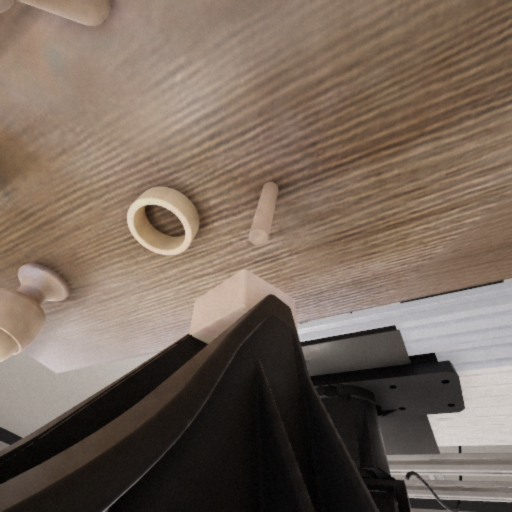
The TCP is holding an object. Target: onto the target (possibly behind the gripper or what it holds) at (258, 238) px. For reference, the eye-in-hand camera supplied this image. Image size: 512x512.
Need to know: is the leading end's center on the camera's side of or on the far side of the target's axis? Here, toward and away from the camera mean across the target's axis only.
Far side
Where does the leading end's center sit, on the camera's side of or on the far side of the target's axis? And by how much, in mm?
Far side, 15.4 mm
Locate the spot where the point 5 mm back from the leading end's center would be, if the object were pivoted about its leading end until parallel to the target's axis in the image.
[242, 309]
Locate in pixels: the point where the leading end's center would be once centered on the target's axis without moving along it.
[249, 272]
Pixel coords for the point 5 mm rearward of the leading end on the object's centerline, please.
[244, 311]
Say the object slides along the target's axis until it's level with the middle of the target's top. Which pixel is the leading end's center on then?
[253, 264]
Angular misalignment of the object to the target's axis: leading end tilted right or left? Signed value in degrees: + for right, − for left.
-9
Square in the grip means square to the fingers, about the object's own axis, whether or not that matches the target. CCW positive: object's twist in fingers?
+7°
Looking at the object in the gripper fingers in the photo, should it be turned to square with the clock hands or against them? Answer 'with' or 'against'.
with
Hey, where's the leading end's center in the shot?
[244, 300]
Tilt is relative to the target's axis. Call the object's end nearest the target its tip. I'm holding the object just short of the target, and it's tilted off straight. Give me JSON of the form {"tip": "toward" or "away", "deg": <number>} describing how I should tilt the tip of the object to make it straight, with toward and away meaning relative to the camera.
{"tip": "away", "deg": 8}
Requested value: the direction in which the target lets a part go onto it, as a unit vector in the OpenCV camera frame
[0.15, -0.61, 0.78]
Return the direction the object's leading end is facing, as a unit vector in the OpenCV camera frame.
[0.01, -0.74, 0.67]
